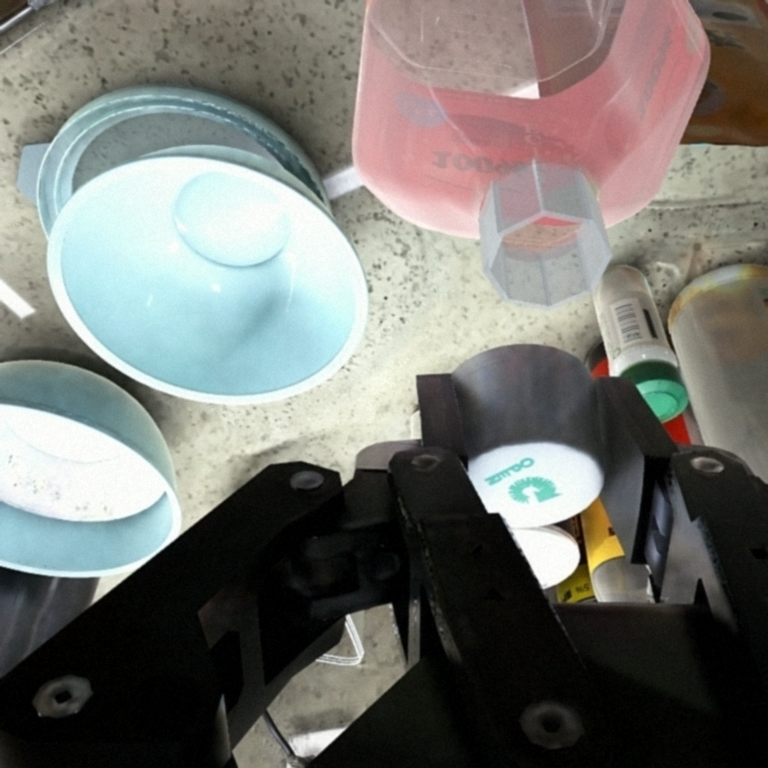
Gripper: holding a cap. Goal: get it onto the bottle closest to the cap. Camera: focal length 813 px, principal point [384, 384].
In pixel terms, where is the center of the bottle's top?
[546, 263]
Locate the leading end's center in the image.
[516, 397]
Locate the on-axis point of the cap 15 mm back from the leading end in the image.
[524, 453]
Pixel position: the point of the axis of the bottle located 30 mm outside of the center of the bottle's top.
[563, 362]
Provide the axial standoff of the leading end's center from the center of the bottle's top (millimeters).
22.5 mm
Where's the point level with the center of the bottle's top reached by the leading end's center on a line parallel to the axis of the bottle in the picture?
[508, 326]
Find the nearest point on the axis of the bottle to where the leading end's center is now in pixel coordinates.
[559, 334]
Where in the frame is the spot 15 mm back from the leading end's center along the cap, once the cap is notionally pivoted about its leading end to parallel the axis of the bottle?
[522, 452]
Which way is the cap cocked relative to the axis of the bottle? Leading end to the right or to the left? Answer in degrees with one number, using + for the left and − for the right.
0.8
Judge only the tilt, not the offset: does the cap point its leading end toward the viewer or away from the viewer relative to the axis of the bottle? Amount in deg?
Toward, 0.9°
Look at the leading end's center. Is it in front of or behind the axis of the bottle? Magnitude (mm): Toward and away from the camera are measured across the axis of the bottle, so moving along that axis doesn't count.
Behind, 16.4 mm
